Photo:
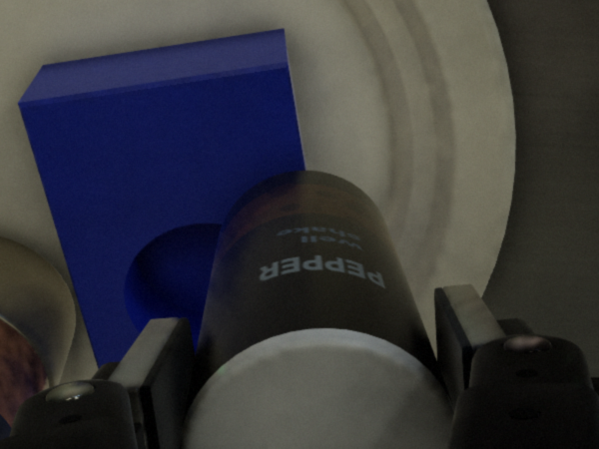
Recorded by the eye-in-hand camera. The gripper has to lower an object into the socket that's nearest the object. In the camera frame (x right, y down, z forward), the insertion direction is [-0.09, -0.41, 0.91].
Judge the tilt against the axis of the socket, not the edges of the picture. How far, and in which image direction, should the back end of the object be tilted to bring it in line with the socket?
2° to the right

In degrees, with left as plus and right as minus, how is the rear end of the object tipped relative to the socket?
+2°

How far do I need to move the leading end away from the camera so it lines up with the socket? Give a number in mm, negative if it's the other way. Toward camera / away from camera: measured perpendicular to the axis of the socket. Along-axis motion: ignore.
25.2

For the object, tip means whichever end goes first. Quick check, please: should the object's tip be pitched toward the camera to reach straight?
Yes

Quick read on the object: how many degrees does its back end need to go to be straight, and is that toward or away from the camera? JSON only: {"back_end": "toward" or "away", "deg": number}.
{"back_end": "away", "deg": 10}

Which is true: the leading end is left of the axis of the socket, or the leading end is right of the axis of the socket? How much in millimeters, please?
right, 23.6 mm

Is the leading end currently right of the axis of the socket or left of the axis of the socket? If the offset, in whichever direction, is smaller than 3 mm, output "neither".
right
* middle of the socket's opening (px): (206, 294)
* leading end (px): (304, 253)
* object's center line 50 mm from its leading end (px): (312, 351)
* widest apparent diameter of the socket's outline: 164 px
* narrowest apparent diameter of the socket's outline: 138 px
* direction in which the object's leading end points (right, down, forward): [-0.07, -0.25, 0.97]
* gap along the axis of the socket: 22.3 mm
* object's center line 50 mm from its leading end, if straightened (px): (318, 394)
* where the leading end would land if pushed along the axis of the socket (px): (299, 208)
